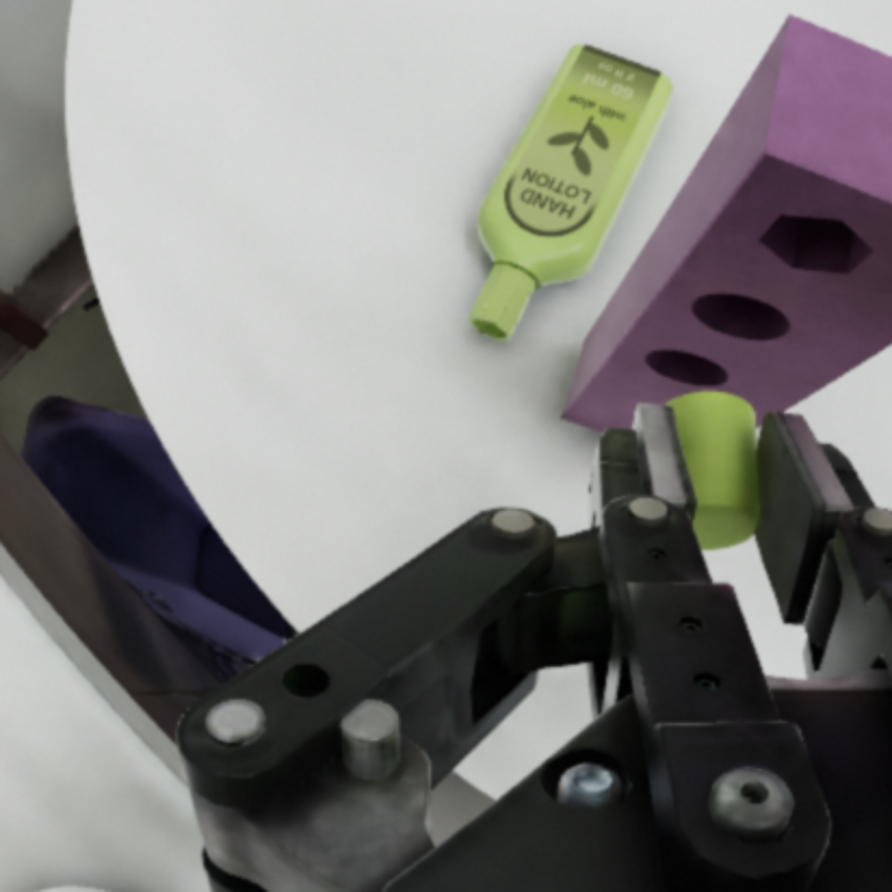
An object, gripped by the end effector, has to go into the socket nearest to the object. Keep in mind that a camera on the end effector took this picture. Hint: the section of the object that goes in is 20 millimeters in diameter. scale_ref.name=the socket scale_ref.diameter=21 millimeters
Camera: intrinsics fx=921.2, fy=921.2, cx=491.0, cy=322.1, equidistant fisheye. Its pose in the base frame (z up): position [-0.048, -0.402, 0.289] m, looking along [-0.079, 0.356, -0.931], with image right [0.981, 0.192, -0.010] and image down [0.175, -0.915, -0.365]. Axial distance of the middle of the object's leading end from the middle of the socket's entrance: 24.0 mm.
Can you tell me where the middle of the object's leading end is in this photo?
[704, 418]
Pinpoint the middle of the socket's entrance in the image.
[740, 317]
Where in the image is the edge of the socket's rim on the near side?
[745, 296]
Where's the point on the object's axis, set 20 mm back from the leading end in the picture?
[710, 510]
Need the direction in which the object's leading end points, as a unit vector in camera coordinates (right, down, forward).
[0.07, -0.78, 0.62]
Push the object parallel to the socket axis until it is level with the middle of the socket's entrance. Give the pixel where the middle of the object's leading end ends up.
[730, 308]
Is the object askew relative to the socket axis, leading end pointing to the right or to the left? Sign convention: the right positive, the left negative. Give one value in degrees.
-15
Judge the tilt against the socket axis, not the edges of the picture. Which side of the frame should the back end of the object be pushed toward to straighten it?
Left
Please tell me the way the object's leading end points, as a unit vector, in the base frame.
[-0.11, 0.95, -0.29]
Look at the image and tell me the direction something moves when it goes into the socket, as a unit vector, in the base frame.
[0.11, 0.99, 0.00]
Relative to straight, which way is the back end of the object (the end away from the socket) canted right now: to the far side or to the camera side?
Camera side
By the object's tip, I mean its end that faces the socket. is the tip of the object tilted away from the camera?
yes
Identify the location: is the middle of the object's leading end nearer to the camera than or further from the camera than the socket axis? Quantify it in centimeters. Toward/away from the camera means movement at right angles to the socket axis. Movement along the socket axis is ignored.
nearer, 0.3 cm
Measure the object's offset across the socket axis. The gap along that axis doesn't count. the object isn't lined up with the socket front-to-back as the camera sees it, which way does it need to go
back, away from the camera
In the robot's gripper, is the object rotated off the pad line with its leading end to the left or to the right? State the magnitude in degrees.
left, 1°
